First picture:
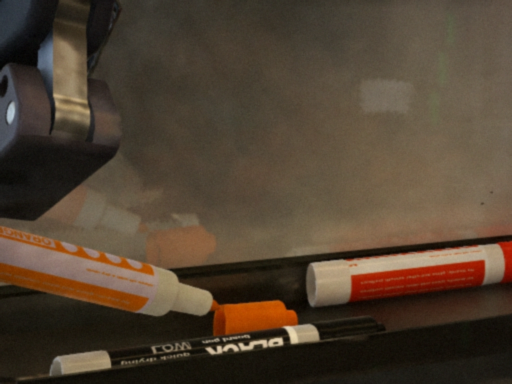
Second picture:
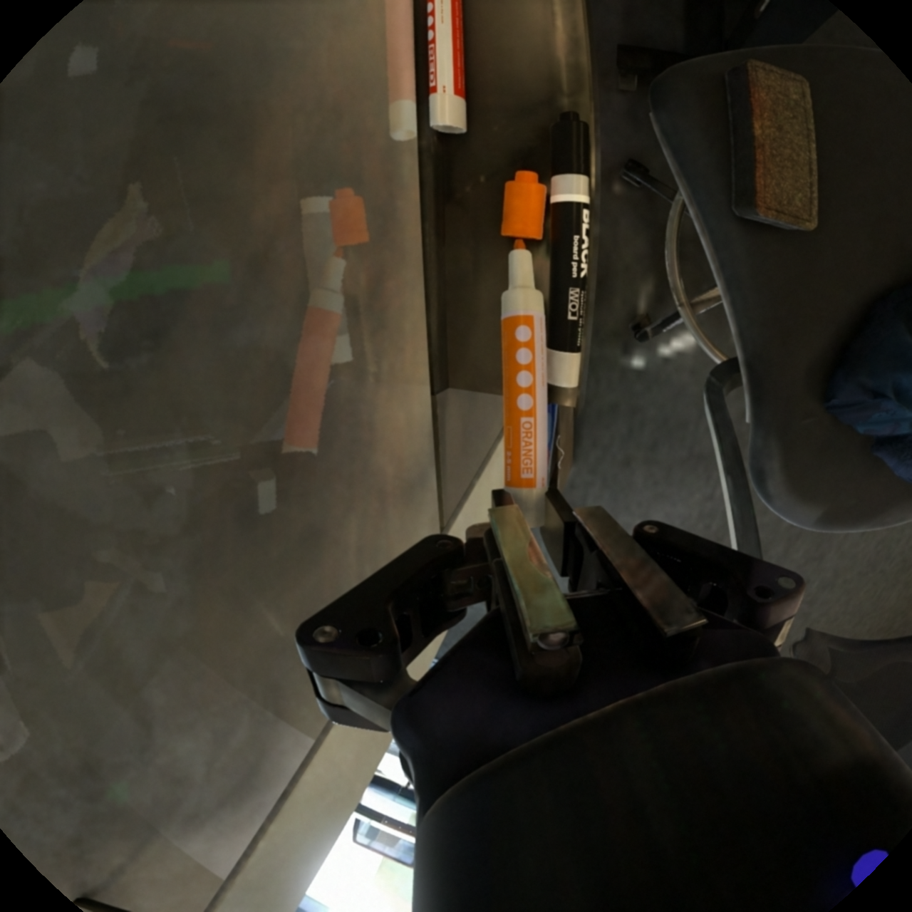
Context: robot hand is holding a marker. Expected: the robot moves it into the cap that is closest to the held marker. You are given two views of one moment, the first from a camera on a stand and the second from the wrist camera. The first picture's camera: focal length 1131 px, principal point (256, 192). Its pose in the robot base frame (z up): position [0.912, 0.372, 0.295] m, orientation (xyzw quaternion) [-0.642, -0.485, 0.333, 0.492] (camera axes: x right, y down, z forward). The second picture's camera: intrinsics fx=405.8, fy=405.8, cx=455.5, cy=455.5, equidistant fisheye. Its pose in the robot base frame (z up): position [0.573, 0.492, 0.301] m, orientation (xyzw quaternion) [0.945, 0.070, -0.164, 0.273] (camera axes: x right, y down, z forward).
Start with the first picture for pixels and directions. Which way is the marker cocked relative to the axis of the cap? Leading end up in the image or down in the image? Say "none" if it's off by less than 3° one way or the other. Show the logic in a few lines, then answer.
Leading end at (218, 307)
50 mm back along its center line: (109, 270)
If it were straight, that would be at (86, 310)
The difference has a component of 37.6 px up in the image
At about 2.83 px/mm, that's 37.6 / 2.83 = 13.3 mm
Its rear end leans asin(13.3 / 50) = 15° that way, so its leading end points down in the image
Answer: Down
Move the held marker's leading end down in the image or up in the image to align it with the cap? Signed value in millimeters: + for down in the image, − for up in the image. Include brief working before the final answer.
Leading end at (218, 307), cap at (219, 328)
Gap along the axis ≈ 1.8 mm
Pushed straight in, it lands at (223, 307)
Its miss has a component of 21.6 px up in the image
Scale that way ≈ 2.67 px/mm
Offset = 21.6 / 2.67 = 8.1 mm
Answer: 8.1
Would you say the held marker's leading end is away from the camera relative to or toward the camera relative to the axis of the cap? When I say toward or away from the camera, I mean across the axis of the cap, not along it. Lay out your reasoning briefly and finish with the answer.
The first picture: leading end at (218, 307), cap at (219, 328)
The second picture: leading end at (519, 239), cap at (521, 236)
Let g be the gap along the axis, d the offset away from the first picture's camera, and s the offset downward in the first picture
s ≈ -8.1 mm
In the first picture it looks 0.3 mm out along the axis: 0.96 g + 0.3 d = 0.3
In the second picture it looks -0.8 mm across the axis (right is positive): -0.82 d + 0.58 s = -0.8
Solving: g = 1.8 mm, d = -4.8 mm
Answer: Toward
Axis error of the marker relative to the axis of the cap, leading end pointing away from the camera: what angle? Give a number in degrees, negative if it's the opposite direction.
21
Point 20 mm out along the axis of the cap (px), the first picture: (168, 330)
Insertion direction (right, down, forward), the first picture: [0.95, 0.01, 0.33]
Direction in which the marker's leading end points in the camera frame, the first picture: [0.74, 0.31, 0.59]
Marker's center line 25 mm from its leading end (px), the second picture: (522, 294)
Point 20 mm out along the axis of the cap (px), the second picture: (517, 280)
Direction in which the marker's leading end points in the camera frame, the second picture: [-0.01, -1.00, -0.06]
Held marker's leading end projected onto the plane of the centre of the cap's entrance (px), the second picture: (519, 235)
